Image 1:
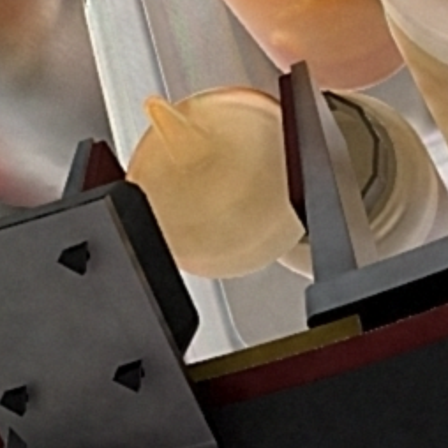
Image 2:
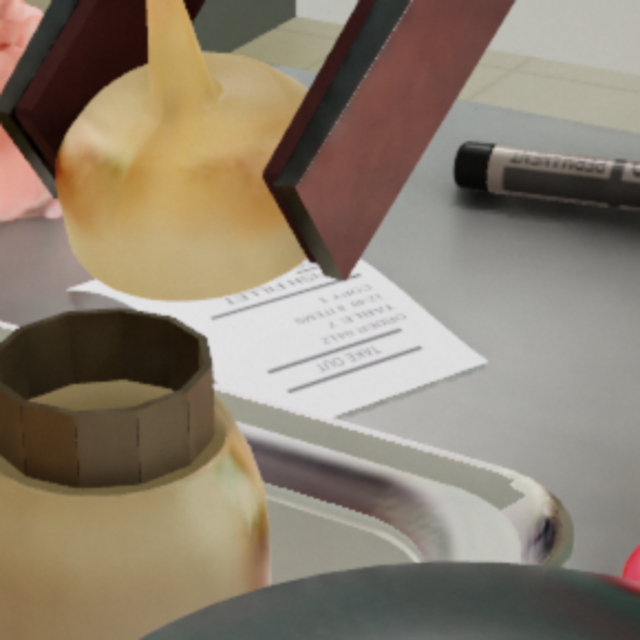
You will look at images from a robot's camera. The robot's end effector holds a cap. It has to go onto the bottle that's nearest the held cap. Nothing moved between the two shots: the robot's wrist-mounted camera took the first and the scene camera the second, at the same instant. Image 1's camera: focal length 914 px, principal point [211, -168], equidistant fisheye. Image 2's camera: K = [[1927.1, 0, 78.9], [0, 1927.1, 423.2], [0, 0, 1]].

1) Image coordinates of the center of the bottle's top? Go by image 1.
[307, 158]
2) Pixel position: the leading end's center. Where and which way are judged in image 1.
[235, 194]
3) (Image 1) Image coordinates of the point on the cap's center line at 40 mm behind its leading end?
[153, 104]
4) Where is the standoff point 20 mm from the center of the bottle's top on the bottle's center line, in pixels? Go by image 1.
[286, 137]
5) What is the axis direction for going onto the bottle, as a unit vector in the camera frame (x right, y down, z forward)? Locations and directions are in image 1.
[0.34, 0.55, 0.77]
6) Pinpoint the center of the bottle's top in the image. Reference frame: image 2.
[99, 358]
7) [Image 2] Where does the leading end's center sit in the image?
[204, 215]
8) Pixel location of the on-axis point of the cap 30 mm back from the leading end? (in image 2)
[173, 50]
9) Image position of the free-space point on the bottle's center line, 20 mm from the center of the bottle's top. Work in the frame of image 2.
[93, 244]
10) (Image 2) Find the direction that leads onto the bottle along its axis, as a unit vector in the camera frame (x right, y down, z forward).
[0.05, 0.86, 0.50]
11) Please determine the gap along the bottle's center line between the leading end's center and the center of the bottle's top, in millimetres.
24 mm
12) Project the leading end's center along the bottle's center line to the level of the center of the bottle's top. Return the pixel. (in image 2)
[207, 354]
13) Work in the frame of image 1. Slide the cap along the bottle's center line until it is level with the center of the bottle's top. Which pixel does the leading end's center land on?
[266, 213]
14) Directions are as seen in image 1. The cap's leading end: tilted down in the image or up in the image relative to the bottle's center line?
down
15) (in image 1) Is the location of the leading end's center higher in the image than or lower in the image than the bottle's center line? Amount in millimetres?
lower, 13 mm
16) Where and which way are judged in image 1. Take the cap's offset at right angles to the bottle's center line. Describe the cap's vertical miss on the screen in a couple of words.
Too far down
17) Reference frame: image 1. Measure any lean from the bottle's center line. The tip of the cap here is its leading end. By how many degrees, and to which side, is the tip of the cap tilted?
5.1° to the right
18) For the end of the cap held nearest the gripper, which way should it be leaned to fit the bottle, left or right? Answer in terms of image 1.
right
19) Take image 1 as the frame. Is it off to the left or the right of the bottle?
left
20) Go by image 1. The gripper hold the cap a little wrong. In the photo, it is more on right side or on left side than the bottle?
Left side
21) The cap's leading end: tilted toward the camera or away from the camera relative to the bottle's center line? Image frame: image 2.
away
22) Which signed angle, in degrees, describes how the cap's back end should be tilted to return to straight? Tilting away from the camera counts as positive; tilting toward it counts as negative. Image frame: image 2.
+13.0°
